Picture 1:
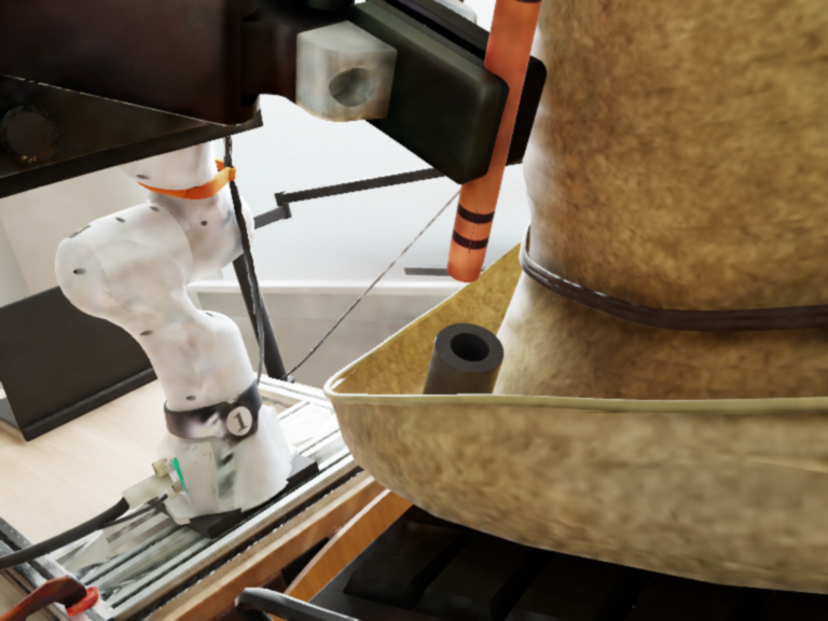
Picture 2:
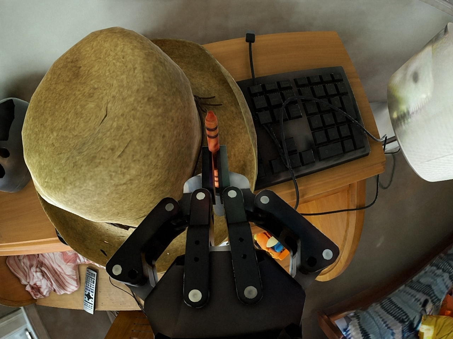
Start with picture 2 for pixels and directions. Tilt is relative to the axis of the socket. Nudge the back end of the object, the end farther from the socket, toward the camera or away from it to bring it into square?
Away from it
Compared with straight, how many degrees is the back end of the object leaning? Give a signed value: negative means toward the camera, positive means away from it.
-2°
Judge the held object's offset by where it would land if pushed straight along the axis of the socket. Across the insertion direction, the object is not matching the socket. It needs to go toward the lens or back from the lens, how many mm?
Back from the lens, 7 mm.
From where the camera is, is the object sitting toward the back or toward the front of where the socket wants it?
front
